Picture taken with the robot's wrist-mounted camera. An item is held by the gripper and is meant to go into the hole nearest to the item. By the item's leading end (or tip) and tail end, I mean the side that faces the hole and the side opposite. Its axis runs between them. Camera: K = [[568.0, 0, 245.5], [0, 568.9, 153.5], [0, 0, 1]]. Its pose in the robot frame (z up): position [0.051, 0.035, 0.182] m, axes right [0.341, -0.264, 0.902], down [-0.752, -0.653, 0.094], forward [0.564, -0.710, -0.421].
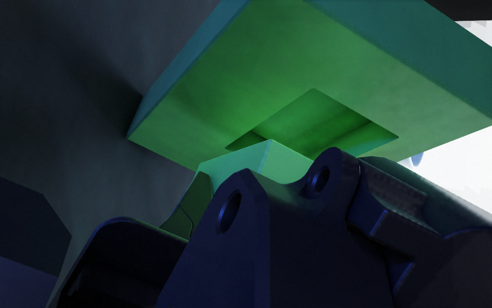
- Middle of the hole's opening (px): x=302, y=143
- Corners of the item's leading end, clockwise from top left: x=199, y=162, x=270, y=137, x=348, y=178, x=262, y=192
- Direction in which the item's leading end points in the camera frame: [0.34, -0.90, 0.29]
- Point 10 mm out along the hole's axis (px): x=295, y=167
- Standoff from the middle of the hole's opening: 15.8 mm
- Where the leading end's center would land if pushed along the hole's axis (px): x=277, y=130
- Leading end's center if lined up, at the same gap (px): x=291, y=182

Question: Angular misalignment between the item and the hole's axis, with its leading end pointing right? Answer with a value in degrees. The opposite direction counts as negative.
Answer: 3

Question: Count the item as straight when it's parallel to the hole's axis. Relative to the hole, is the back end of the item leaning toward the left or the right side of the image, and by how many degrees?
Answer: Toward the left side, 3 degrees

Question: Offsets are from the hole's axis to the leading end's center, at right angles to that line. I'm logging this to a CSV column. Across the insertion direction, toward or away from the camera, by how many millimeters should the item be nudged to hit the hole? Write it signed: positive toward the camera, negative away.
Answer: -4.0

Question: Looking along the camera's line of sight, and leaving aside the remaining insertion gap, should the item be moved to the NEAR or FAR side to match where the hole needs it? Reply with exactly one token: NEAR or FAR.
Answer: FAR

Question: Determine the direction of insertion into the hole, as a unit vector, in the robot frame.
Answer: [0.98, 0.19, 0.00]

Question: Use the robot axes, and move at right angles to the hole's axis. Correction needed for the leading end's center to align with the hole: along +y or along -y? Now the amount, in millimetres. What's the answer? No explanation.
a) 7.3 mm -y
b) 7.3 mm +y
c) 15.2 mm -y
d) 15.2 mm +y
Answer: a

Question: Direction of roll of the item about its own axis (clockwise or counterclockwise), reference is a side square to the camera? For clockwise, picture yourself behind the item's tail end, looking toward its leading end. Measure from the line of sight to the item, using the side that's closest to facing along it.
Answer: Clockwise

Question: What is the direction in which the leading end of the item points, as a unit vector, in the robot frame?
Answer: [0.95, 0.29, 0.10]

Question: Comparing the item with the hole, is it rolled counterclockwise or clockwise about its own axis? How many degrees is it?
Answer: 1° clockwise

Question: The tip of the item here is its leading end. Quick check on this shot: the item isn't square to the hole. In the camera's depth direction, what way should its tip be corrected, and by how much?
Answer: Away from the camera, 8°

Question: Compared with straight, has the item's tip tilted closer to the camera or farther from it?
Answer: Closer to the camera.
